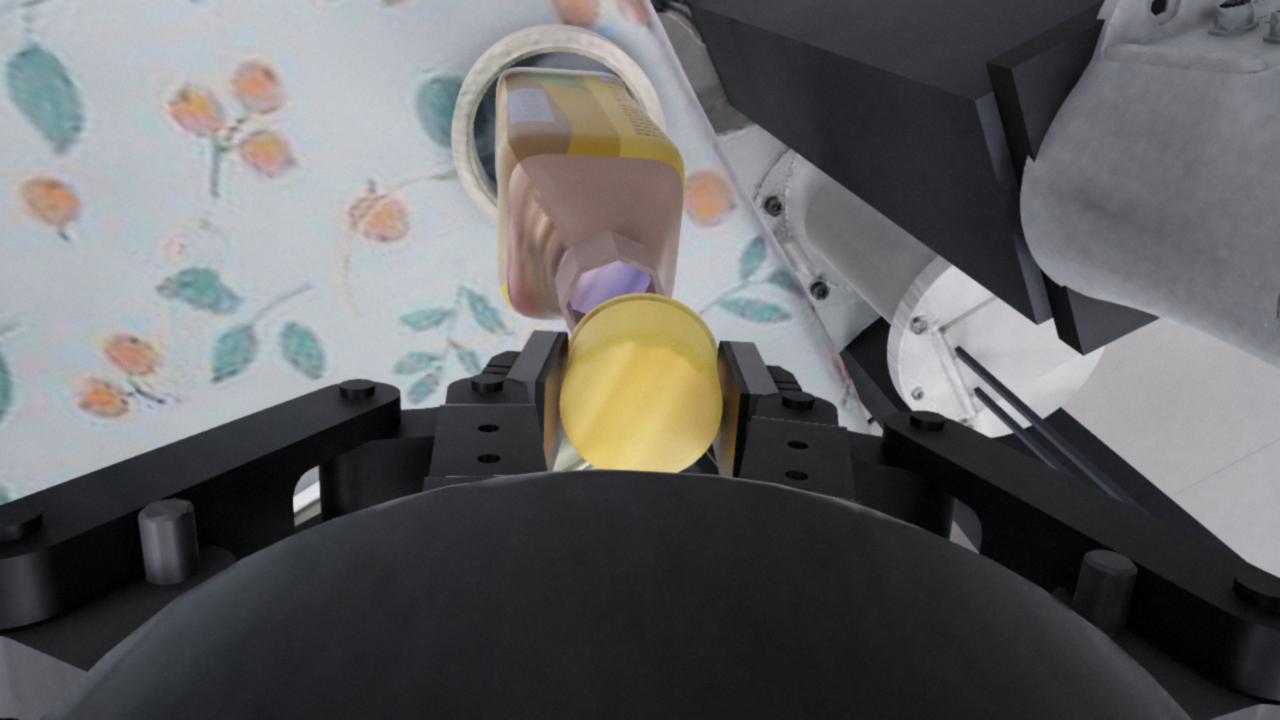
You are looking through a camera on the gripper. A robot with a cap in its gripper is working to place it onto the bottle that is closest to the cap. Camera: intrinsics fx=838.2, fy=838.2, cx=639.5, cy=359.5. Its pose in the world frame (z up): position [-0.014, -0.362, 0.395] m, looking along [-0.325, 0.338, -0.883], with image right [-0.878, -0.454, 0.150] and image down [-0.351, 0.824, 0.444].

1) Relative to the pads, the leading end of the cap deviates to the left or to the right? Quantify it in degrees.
0 deg
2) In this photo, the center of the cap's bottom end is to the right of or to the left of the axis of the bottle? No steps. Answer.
right
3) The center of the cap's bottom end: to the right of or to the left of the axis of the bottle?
right
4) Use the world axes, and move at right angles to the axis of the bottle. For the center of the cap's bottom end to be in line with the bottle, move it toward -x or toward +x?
+x
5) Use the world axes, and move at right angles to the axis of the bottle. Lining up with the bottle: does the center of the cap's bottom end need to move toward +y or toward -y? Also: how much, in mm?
0.8 mm +y
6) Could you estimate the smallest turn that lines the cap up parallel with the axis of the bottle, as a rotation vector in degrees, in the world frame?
[0, -11, 0]
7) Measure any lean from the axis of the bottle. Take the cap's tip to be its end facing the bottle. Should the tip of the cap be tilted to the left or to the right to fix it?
The tip should be tilted to the left.
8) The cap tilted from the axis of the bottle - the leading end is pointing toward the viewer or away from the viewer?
away
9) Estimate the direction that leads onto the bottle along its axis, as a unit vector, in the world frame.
[0.00, 0.00, -1.00]
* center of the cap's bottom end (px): (642, 366)
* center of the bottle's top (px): (615, 307)
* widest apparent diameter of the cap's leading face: 155 px
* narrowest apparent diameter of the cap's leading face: 143 px
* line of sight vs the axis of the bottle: 24 deg
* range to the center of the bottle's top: 20.5 cm
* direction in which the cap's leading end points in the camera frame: [0.02, -0.38, 0.93]
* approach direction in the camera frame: [-0.15, -0.44, 0.88]
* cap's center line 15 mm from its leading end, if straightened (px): (653, 401)
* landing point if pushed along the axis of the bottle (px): (622, 306)
